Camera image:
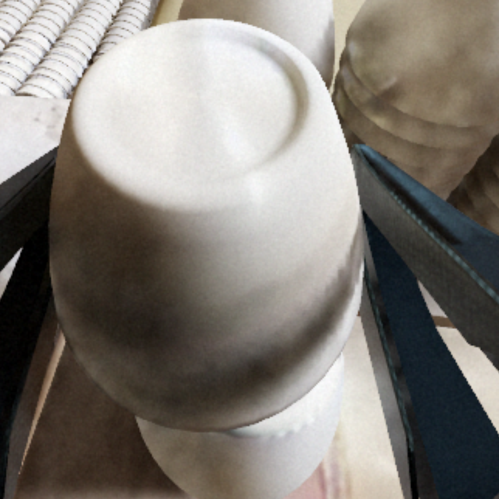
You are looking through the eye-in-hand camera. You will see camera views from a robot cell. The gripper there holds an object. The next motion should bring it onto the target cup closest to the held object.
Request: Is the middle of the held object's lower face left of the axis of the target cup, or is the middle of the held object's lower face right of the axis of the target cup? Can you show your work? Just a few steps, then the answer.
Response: Lower end at [208, 235], target cup at [243, 322]
Gap along the axis ≈ 23.6 mm
Pushed straight on, it lands at [208, 267]
Its miss has a component of 33.7 px left
Scale that way ≈ 3.79 px/mm
Offset = 33.7 / 3.79 = 8.9 mm
Answer: left

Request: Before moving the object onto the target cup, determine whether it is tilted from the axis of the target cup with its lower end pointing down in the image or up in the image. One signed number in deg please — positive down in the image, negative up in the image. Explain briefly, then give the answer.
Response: Lower end at [208, 235]
30 mm back along its center line: [203, 157]
If it were straight, that would be at [206, 172]
The difference has a component of 16.1 px up in the image
At about 4.97 px/mm, that's 16.1 / 4.97 = 3.2 mm
Its tail end leans asin(3.2 / 30) = 6° that way, so its lower end points down in the image
Answer: 6

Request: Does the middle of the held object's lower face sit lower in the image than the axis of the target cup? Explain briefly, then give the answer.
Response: Lower end at [208, 235], target cup at [243, 322]
Gap along the axis ≈ 23.6 mm
Pushed straight on, it lands at [208, 267]
Its miss has a component of 55.3 px up in the image
Scale that way ≈ 4.27 px/mm
Offset = 55.3 / 4.27 = 13.0 mm
Answer: no

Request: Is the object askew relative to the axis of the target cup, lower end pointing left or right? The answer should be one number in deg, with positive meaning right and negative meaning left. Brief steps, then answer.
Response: Lower end at [208, 235]
30 mm back along its center line: [203, 157]
If it were straight, that would be at [206, 172]
The difference has a component of 3.8 px left
At about 5.47 px/mm, that's 3.8 / 5.47 = 0.7 mm
Its tail end leans asin(0.7 / 30) = 1° that way, so its lower end points right
Answer: 1
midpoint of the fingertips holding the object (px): [208, 168]
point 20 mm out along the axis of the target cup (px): [248, 302]
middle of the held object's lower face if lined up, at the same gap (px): [249, 298]
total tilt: 6 degrees
